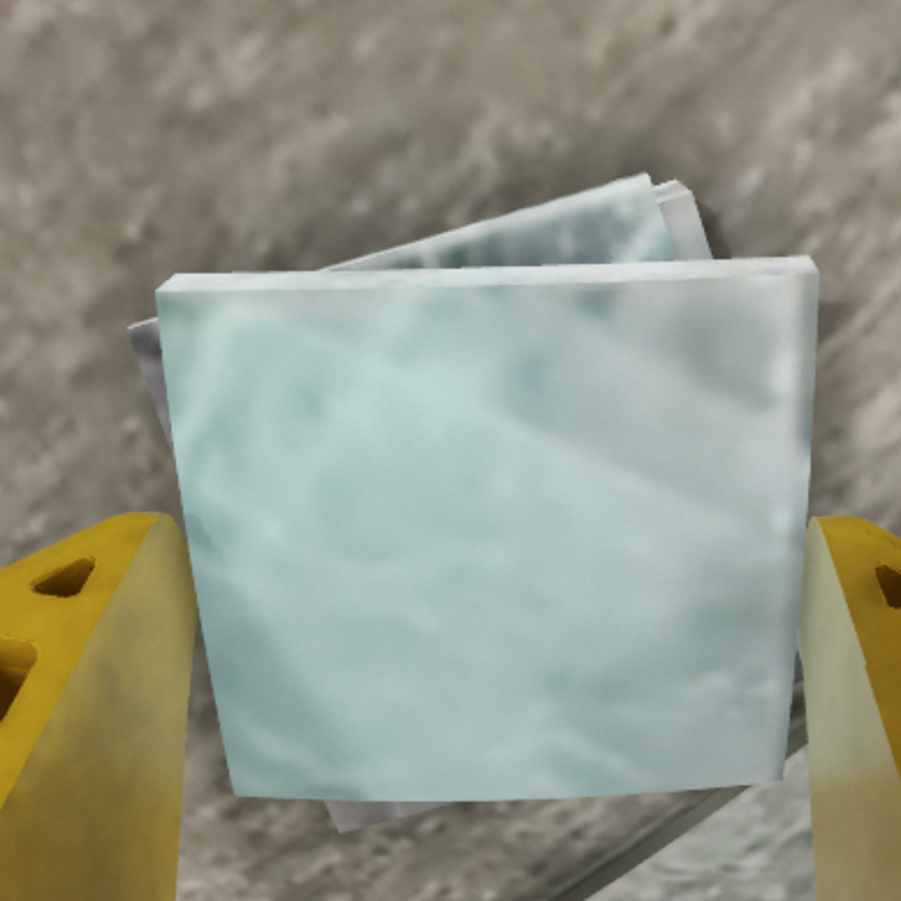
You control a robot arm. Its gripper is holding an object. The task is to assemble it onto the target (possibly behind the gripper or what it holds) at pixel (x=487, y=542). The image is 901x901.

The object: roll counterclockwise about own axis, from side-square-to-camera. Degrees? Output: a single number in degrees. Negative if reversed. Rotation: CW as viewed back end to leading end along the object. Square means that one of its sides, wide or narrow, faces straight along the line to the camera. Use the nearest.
11
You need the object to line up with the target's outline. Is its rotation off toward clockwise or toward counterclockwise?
It's off toward clockwise.
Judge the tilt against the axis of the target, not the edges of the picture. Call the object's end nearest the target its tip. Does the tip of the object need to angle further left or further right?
Further left
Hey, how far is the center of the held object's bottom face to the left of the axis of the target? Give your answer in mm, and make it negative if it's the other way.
-0.5
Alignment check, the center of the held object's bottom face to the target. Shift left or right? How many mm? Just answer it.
0.5 mm left
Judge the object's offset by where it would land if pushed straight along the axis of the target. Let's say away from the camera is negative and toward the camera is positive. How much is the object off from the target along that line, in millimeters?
+3.7 mm
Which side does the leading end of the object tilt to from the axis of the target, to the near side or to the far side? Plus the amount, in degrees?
6 degrees to the near side
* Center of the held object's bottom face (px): [492, 556]
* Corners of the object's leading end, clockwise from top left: [164, 267], [809, 257], [775, 771], [246, 762]
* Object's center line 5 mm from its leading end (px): [488, 580]
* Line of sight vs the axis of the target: 25 degrees
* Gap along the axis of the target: 11.7 mm
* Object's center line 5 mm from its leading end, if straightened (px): [493, 576]
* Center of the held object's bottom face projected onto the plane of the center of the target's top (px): [490, 514]
